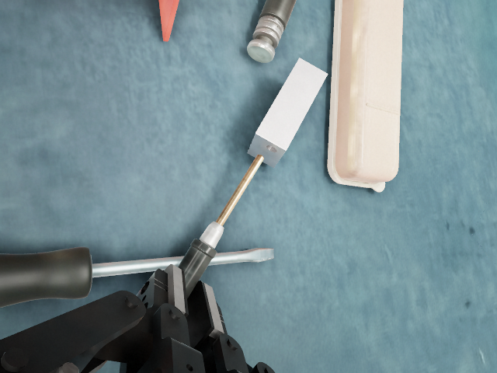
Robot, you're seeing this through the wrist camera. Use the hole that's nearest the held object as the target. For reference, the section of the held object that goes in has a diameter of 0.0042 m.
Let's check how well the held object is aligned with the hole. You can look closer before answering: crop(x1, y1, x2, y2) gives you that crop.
crop(200, 110, 300, 210)
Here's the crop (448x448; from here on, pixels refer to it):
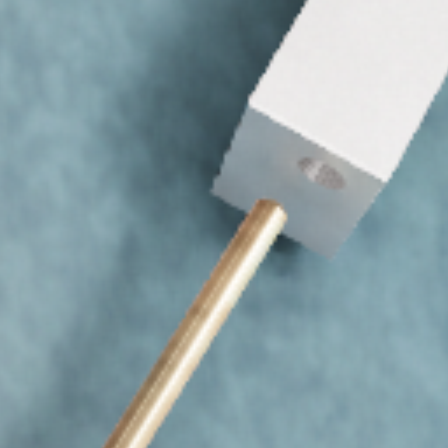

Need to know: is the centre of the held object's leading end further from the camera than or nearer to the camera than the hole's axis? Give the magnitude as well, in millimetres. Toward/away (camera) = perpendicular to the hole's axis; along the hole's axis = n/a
further, 4.9 mm

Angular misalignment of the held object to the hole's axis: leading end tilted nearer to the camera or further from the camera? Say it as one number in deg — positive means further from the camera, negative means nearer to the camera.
-4

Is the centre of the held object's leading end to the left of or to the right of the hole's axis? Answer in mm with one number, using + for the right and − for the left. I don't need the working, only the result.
-3.1

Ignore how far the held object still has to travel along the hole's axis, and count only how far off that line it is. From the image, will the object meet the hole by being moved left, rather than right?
No

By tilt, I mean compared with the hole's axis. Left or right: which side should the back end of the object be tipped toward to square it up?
Right

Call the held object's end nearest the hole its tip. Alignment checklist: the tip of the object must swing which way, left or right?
left

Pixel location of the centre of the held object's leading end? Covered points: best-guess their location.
[276, 202]

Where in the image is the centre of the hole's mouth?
[322, 174]

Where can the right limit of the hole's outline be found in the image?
[345, 186]

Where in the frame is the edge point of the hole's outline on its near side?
[327, 164]

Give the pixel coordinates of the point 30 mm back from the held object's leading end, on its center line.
[147, 410]

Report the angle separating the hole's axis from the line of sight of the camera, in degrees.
66°

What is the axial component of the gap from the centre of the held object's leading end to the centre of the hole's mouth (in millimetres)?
4.1 mm

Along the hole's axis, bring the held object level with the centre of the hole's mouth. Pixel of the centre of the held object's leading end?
[291, 175]
